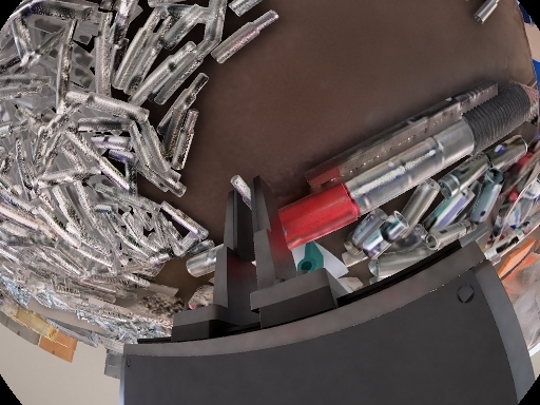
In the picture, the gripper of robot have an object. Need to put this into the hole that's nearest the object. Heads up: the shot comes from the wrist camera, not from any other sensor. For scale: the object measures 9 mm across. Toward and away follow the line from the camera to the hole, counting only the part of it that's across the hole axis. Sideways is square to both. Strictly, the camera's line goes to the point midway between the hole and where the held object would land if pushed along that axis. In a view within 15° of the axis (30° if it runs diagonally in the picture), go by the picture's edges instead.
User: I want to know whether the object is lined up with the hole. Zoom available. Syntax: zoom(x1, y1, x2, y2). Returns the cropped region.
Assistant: zoom(220, 210, 330, 320)
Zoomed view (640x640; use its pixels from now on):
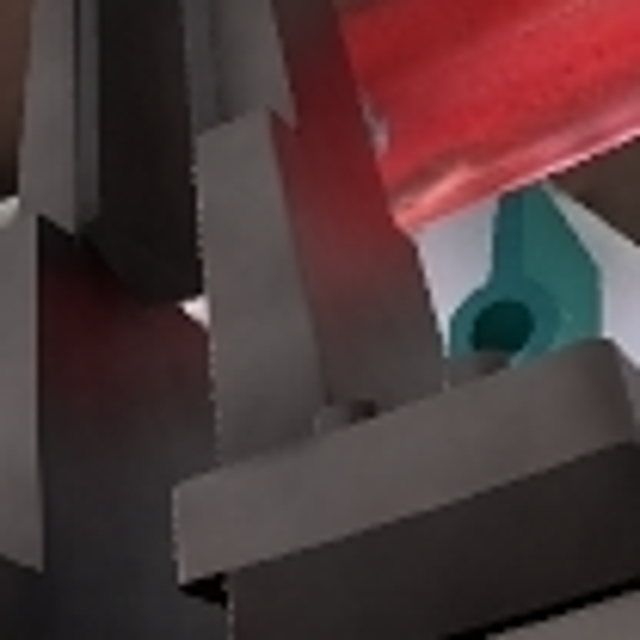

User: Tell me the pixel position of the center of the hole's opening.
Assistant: [501, 329]

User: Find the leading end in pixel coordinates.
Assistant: [357, 144]

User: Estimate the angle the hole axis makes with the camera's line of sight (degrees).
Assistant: 35°

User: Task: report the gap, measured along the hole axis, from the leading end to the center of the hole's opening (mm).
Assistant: 46.8 mm

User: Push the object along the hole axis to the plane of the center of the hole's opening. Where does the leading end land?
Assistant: [501, 316]

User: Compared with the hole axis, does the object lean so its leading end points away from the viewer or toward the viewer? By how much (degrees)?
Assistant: Unclear from this view: probably between 6° toward and 35° away. I'd look again from closer, or from another side.

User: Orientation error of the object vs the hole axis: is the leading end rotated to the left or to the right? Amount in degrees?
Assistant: Can't tell exactly from this view: somewhere between 7° left and 35° right. A closer look or another angle would help.

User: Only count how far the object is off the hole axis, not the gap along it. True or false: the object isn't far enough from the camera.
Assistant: False
